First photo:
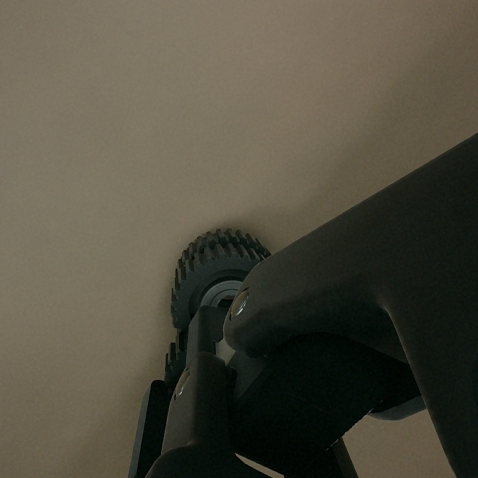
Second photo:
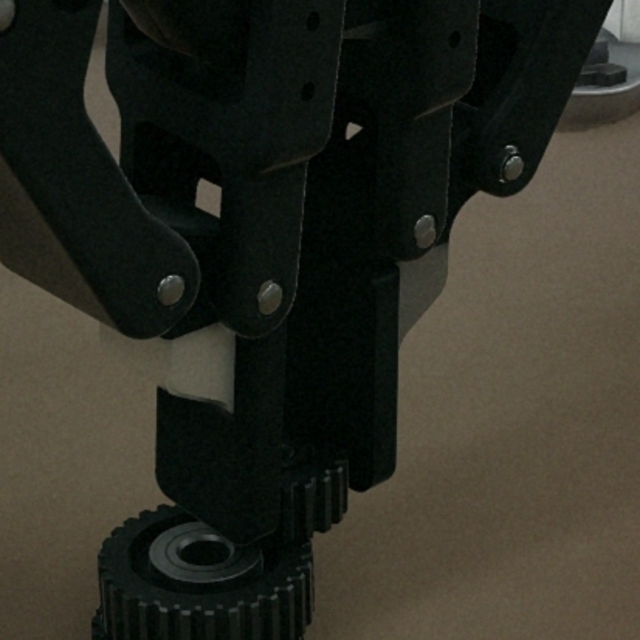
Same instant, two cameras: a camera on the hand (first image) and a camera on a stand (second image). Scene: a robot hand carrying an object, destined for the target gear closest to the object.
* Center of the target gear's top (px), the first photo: [230, 309]
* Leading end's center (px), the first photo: [205, 359]
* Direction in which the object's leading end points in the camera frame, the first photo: [-0.14, -0.23, 0.96]
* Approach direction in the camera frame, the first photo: [-0.15, -0.24, 0.96]
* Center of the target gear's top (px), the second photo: [204, 549]
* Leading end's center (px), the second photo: [276, 506]
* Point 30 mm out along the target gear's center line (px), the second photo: [196, 370]
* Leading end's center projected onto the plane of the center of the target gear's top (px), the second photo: [276, 509]
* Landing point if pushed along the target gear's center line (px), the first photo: [205, 358]
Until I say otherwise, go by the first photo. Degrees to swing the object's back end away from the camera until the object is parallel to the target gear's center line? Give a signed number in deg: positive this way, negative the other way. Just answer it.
0
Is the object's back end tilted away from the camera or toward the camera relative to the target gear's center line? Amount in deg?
0°
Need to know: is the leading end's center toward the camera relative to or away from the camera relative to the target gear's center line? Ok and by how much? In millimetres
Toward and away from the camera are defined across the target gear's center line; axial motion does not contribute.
Away, 12.6 mm
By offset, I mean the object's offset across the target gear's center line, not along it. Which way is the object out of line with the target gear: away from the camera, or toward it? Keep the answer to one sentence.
It is out of line away from the camera.
